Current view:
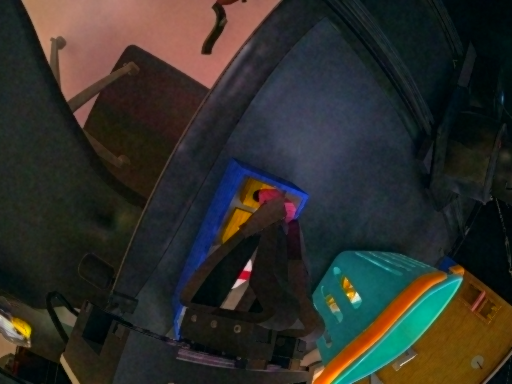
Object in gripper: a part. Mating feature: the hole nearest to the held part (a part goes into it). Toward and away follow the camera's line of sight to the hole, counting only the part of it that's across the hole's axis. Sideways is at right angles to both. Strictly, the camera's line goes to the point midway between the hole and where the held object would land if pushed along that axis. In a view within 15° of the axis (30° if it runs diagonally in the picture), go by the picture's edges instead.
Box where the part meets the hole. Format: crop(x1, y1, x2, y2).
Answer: crop(200, 120, 300, 220)
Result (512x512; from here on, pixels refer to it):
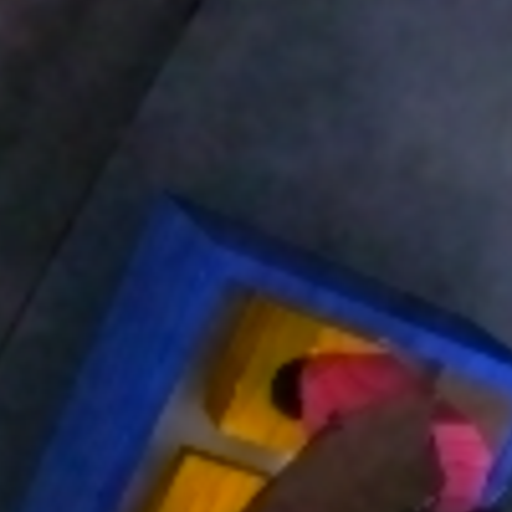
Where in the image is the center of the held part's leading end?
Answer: [323, 375]
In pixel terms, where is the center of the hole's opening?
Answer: [305, 390]
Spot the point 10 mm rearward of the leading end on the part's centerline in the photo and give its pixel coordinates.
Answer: [353, 404]
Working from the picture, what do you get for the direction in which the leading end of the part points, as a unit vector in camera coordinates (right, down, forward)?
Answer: [-0.40, -0.41, 0.82]
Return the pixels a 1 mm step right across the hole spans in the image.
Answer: 6.3
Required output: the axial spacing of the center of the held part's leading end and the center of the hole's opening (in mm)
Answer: 8.7 mm
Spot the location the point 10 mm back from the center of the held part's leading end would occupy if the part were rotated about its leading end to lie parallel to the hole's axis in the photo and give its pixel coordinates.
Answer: [348, 401]
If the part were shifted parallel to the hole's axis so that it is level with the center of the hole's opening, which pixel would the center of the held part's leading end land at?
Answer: [303, 353]
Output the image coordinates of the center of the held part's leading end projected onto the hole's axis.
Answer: [324, 412]
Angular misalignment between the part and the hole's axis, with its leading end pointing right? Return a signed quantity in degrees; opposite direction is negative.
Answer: -2
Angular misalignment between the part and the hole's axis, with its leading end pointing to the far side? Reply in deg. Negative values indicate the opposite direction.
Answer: -5
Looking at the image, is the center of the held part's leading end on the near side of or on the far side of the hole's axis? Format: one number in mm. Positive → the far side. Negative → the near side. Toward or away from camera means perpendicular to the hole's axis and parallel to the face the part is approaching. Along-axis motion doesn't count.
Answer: -5.2
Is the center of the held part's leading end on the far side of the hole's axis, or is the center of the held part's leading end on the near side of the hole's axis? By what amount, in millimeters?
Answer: Near side, 5.2 mm
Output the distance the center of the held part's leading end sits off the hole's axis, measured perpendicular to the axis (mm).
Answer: 6.3 mm
